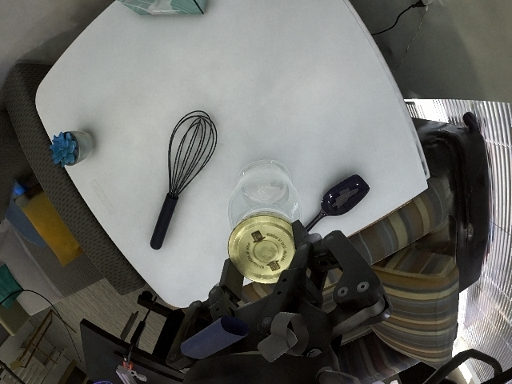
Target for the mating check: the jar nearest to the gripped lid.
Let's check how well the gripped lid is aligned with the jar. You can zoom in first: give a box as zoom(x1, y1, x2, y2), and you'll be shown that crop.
zoom(210, 180, 330, 300)
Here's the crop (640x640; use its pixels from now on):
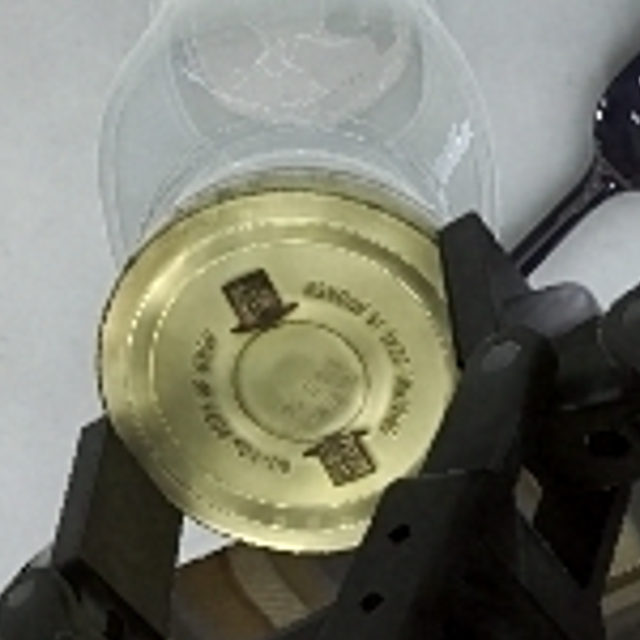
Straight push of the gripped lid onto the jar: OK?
No. Tilt the gripped lid's back end 7 degrees right and 6 degrees away from the camera, pivoting on its leading end. Then guide it straight on.
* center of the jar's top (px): (301, 299)
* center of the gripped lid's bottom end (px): (305, 354)
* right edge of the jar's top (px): (469, 295)
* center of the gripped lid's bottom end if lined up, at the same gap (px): (301, 354)
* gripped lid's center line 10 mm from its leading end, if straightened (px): (305, 388)
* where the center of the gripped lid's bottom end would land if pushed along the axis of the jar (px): (304, 300)
